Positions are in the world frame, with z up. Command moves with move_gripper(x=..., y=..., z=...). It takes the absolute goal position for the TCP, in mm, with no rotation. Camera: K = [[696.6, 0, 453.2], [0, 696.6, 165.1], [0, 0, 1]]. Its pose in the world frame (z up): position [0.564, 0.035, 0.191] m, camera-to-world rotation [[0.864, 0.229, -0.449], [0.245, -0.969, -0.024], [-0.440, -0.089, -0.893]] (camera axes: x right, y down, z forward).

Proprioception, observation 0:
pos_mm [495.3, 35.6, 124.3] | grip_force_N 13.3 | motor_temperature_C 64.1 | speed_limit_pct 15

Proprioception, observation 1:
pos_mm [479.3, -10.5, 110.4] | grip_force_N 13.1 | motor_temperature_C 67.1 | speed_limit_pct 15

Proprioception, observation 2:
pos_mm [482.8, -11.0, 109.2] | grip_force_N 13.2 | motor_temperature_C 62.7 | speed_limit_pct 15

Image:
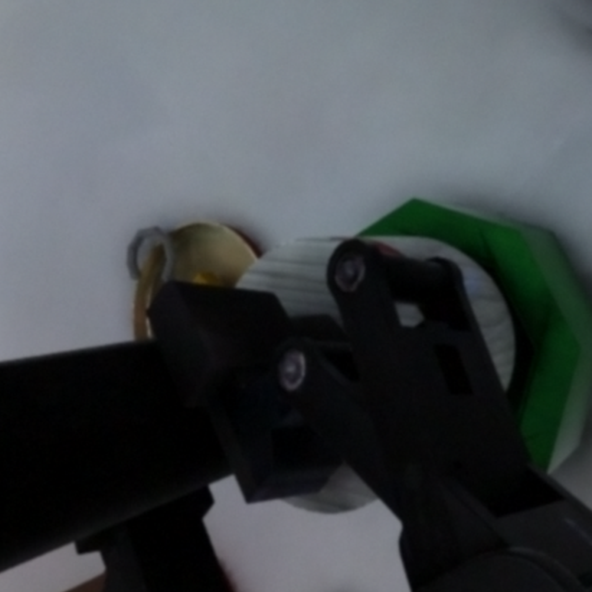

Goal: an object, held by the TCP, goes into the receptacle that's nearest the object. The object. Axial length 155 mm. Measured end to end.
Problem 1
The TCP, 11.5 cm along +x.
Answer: move_gripper(x=597.8, y=-11.0, z=109.2)

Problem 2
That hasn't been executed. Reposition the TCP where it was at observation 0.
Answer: move_gripper(x=495.3, y=35.6, z=124.3)

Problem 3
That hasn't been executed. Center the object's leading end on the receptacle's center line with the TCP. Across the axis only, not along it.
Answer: move_gripper(x=482.1, y=-15.6, z=109.2)
